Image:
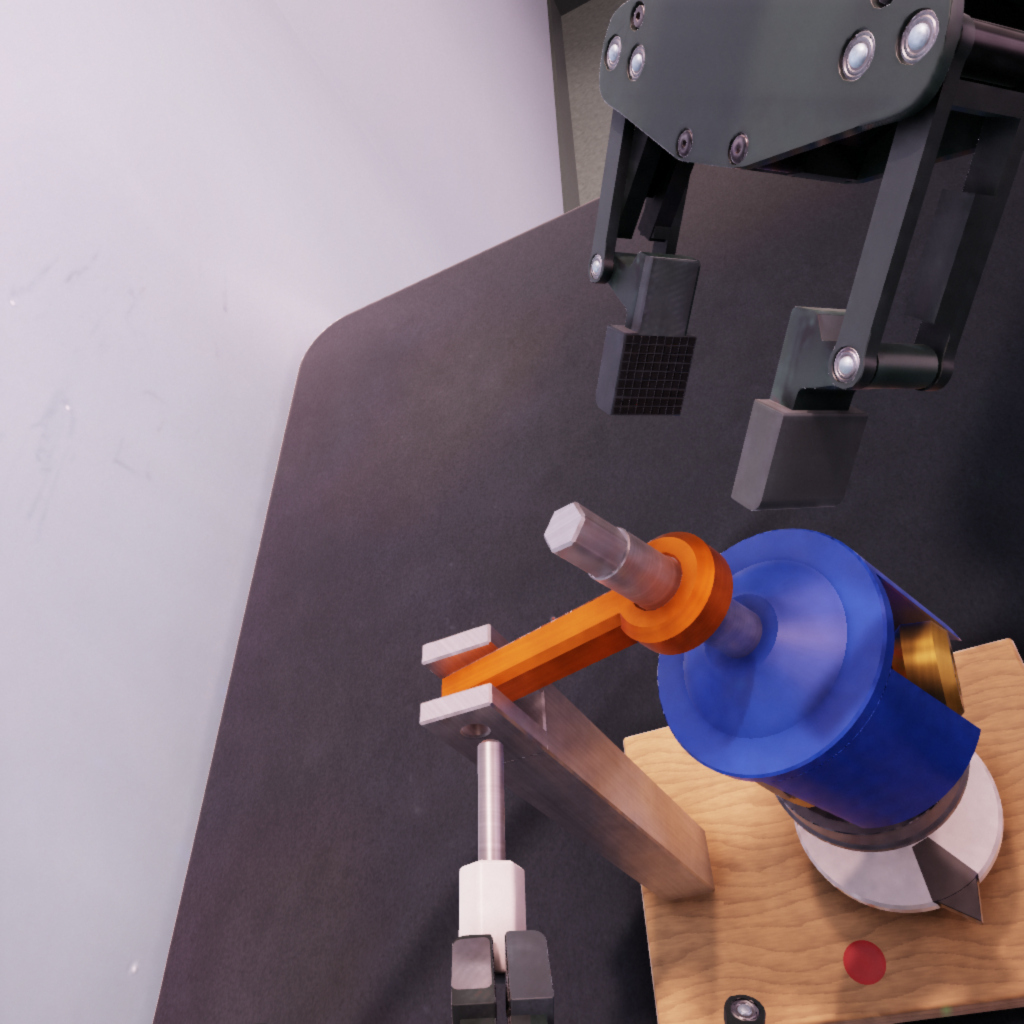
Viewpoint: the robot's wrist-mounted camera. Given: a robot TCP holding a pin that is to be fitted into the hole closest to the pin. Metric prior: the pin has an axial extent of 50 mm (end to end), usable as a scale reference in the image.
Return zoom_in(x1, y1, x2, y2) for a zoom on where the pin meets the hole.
zoom_in(380, 670, 610, 900)
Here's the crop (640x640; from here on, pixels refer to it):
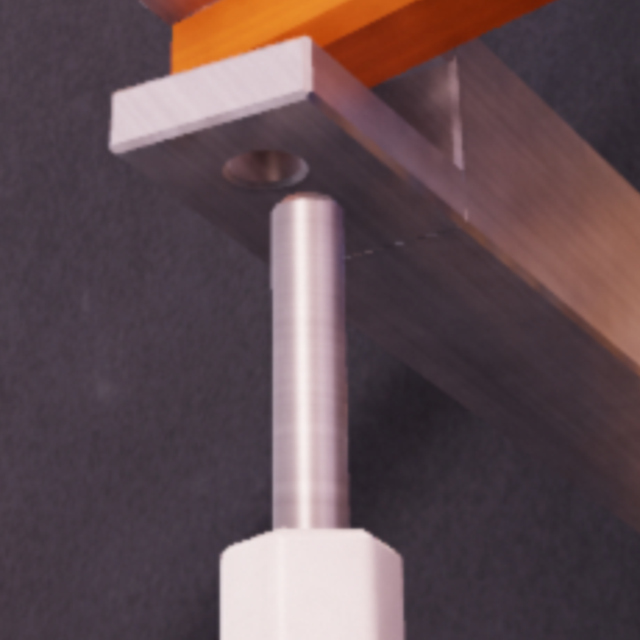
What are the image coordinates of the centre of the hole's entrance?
(265, 168)
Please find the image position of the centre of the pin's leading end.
(307, 201)
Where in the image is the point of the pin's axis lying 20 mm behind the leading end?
(310, 442)
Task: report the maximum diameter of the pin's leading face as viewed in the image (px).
71
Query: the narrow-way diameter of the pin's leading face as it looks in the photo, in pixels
26
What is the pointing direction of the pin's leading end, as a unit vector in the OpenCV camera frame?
[-0.03, -0.82, 0.58]
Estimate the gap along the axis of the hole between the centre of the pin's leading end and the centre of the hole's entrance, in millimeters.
5
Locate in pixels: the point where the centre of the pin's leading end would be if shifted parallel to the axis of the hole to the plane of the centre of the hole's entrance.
(306, 145)
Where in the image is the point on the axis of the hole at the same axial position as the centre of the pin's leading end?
(265, 223)
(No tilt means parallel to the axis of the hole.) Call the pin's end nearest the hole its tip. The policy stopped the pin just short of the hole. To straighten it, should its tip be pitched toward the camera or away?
Its tip should be pitched away from the camera.
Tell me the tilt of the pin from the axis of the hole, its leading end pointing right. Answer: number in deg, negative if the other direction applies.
0
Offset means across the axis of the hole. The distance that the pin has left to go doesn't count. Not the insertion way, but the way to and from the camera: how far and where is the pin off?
4 mm too close to the camera
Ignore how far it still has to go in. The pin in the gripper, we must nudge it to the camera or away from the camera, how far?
Away from the camera, 4 mm.
